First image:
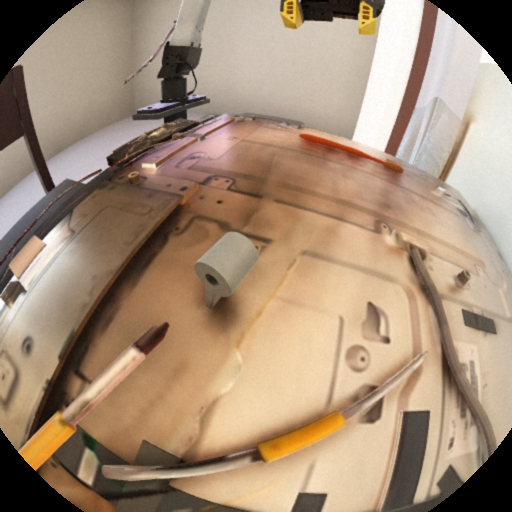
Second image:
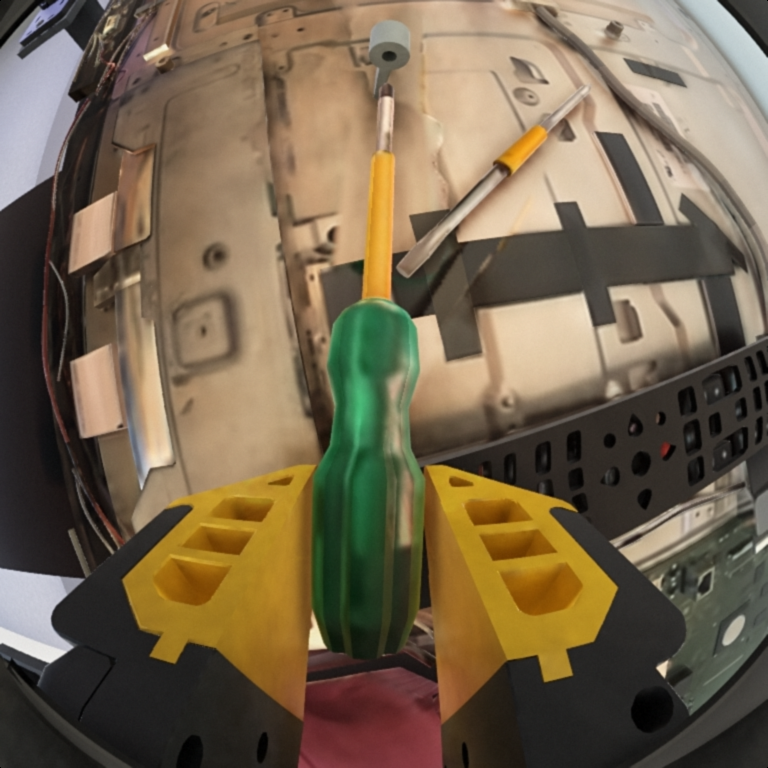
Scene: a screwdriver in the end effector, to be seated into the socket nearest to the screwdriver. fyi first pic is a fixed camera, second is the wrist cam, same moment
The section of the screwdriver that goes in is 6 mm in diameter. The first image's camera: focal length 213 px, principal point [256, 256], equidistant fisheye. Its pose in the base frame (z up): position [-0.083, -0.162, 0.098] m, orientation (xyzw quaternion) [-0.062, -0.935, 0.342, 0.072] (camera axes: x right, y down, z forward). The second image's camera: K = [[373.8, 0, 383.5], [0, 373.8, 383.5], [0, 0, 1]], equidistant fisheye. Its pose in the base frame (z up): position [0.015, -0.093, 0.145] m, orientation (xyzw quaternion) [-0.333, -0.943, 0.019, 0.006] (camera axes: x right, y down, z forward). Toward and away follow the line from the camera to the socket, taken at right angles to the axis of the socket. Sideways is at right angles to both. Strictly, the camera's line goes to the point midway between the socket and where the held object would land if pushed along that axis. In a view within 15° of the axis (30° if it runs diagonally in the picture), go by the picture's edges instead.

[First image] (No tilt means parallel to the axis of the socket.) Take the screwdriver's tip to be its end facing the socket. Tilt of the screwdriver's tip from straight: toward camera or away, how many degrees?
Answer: Away, 9°

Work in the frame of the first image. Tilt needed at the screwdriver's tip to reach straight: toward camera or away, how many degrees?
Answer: Toward, 9°

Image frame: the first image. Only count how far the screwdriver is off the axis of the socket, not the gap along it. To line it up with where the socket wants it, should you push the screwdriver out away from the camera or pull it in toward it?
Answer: Push out

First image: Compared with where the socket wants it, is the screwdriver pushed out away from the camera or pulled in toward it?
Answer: Pulled in

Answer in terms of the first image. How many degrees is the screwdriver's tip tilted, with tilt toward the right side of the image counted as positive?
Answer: 4°

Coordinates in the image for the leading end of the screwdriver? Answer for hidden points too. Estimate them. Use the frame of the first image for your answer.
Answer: [167, 323]

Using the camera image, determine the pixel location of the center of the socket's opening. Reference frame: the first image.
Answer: [212, 280]

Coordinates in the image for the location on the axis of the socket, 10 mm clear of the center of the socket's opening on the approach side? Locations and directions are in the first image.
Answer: [195, 298]

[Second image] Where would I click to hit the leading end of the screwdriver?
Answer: [387, 84]

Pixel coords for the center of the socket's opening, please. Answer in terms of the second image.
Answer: [389, 56]

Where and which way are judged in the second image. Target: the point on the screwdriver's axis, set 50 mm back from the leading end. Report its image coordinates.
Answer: [382, 161]

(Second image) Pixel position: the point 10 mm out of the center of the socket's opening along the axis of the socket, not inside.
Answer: [388, 69]

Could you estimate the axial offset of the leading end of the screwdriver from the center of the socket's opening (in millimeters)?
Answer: 23.9 mm

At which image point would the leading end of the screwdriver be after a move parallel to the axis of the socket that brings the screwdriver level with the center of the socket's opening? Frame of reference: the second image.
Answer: [388, 52]

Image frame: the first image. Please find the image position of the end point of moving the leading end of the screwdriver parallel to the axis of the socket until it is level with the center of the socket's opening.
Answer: [210, 276]
